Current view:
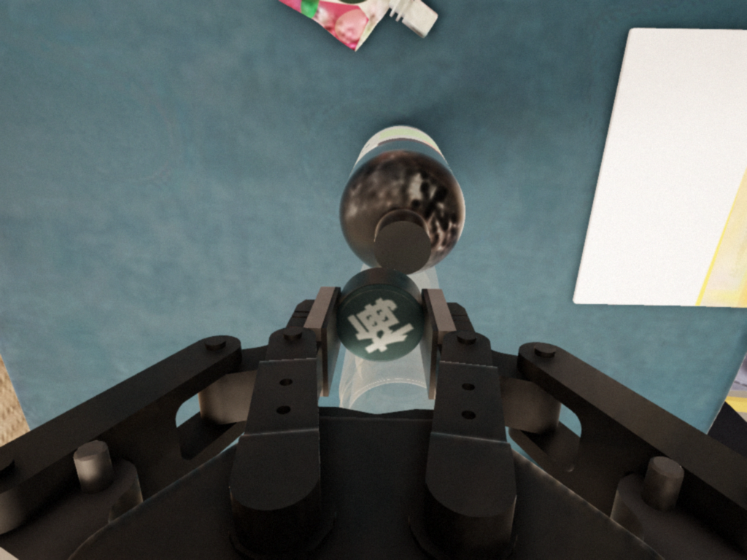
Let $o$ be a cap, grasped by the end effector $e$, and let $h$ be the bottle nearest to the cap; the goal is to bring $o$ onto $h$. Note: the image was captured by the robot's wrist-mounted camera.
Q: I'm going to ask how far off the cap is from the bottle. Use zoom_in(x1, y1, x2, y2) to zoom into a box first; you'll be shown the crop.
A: zoom_in(270, 180, 440, 350)
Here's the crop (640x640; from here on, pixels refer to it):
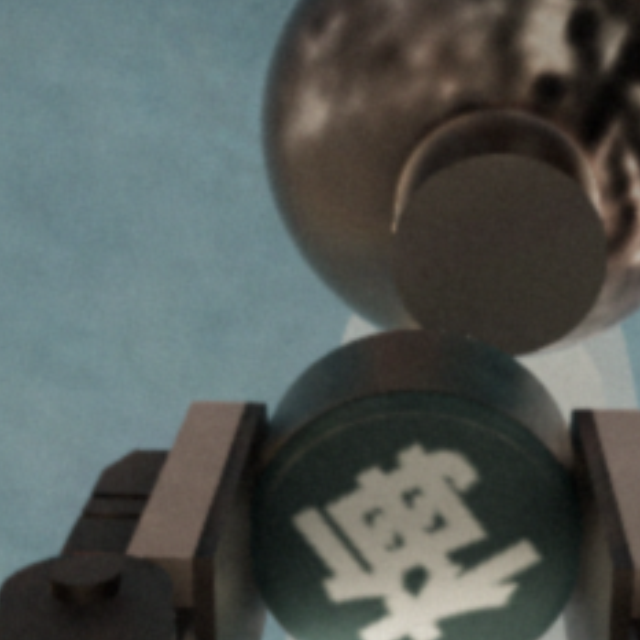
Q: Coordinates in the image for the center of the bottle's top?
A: x=499, y=258
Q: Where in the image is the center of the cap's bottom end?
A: x=417, y=470
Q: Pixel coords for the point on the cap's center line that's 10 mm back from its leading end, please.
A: x=415, y=523
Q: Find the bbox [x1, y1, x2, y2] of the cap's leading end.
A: [262, 327, 573, 602]
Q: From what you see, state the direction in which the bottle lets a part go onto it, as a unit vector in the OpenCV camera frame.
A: [0.05, -0.42, 0.91]
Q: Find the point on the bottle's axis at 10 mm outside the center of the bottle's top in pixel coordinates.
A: x=500, y=292
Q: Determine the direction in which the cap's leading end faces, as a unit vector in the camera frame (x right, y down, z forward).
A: [0.03, -0.42, 0.91]
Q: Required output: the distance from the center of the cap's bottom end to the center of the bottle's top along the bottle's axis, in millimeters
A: 33
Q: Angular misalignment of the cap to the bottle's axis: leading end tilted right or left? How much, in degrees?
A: 1° left
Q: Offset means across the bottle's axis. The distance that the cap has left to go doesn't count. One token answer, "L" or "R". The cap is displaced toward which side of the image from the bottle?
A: L
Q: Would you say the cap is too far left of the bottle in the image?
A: Yes
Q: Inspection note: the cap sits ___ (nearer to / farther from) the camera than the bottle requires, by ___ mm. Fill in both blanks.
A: Farther from, 9 mm
